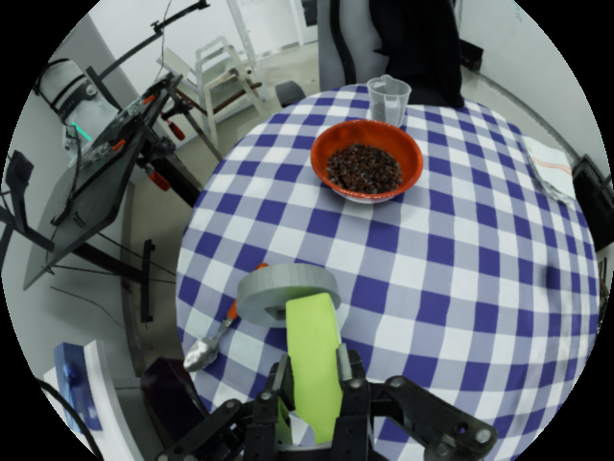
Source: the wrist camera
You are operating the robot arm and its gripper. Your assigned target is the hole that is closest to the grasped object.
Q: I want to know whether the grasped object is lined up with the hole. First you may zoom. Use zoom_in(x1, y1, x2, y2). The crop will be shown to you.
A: zoom_in(150, 190, 390, 430)
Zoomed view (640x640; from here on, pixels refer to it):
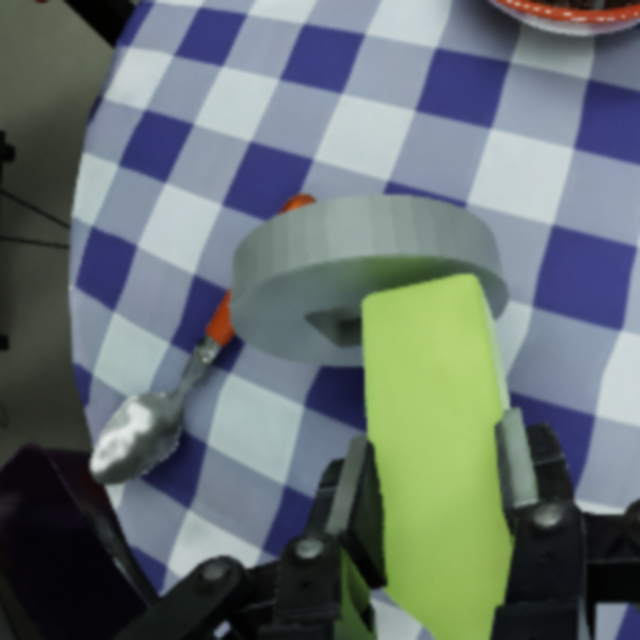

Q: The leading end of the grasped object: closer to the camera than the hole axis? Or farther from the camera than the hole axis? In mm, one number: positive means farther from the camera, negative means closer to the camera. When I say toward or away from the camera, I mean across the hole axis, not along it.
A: -17.8

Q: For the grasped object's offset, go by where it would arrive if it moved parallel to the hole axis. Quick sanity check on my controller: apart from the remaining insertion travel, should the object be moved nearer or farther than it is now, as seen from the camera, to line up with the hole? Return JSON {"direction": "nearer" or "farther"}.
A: {"direction": "farther"}

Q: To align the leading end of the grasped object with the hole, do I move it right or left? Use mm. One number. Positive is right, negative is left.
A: -18.8

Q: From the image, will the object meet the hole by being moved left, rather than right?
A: Yes

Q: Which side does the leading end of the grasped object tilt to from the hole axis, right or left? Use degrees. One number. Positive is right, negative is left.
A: +2

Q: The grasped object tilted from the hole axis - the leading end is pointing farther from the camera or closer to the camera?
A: Farther

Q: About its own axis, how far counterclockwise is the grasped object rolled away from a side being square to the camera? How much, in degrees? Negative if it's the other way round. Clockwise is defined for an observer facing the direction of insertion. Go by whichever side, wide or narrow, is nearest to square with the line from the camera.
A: +11
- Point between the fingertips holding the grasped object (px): (444,449)
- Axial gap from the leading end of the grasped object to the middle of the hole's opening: 4.1 mm
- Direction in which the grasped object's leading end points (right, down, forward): [-0.09, -0.66, 0.75]

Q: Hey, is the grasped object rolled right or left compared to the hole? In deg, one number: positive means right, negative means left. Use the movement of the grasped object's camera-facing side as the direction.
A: -1

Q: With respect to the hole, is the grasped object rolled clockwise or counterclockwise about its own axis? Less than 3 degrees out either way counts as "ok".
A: ok
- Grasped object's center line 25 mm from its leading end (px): (440,384)
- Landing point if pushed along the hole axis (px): (428,294)
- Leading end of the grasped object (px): (430,306)
